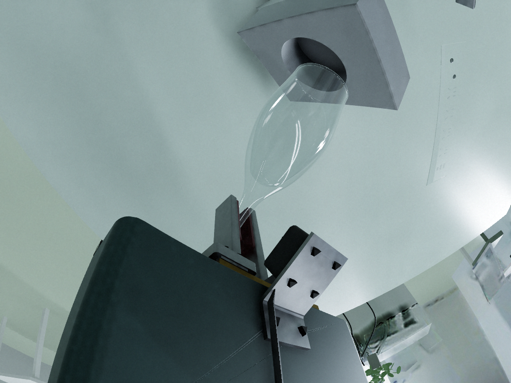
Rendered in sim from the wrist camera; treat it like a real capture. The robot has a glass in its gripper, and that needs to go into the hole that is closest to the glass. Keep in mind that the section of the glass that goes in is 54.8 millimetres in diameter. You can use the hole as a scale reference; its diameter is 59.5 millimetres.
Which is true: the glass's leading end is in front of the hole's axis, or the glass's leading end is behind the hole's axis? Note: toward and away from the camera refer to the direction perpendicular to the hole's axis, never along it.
Behind
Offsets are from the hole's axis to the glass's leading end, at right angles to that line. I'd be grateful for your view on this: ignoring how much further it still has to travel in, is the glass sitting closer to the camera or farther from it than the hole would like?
farther
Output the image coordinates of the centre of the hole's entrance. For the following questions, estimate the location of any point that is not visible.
(312, 66)
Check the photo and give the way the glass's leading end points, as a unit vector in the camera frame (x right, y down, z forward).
[0.52, -0.84, 0.16]
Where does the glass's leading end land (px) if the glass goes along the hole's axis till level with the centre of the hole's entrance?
(324, 79)
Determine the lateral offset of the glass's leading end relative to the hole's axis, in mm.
16.0 mm
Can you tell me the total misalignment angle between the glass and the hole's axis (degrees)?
0.6°
